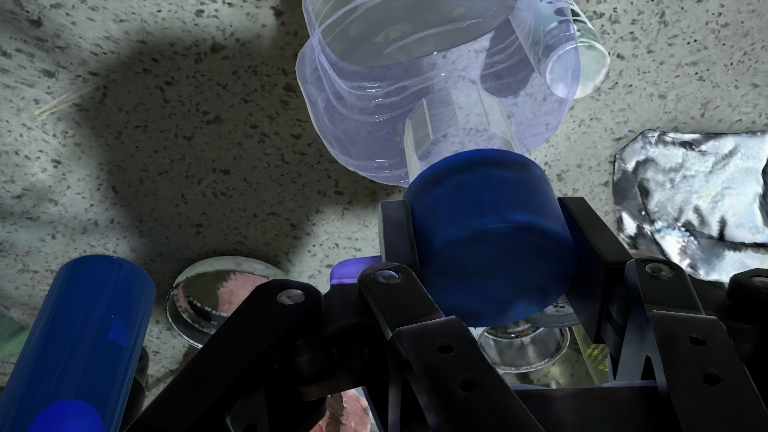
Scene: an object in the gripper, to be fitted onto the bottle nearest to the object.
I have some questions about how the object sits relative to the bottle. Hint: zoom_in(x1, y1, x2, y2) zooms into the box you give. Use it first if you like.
zoom_in(240, 0, 620, 380)
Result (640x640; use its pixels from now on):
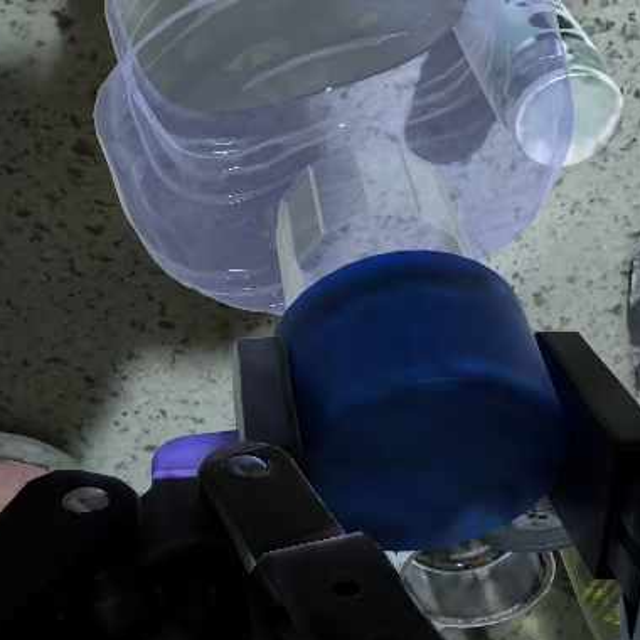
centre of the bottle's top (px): (380, 289)
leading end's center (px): (394, 343)
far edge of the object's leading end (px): (414, 421)
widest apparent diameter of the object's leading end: 259 px
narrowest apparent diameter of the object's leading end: 175 px
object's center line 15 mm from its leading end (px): (412, 414)
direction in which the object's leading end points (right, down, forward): [-0.08, -0.73, 0.68]
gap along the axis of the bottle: 26.7 mm
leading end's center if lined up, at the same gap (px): (405, 385)
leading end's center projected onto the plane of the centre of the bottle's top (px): (370, 249)
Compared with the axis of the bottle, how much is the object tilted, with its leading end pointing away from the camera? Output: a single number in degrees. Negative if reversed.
-6
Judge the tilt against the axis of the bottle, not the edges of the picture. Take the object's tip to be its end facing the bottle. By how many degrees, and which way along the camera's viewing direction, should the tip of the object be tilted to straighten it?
6° away from the camera
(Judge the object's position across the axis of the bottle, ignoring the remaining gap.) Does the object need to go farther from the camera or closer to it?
Farther from the camera, by 9.6 mm.
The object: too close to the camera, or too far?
Too close
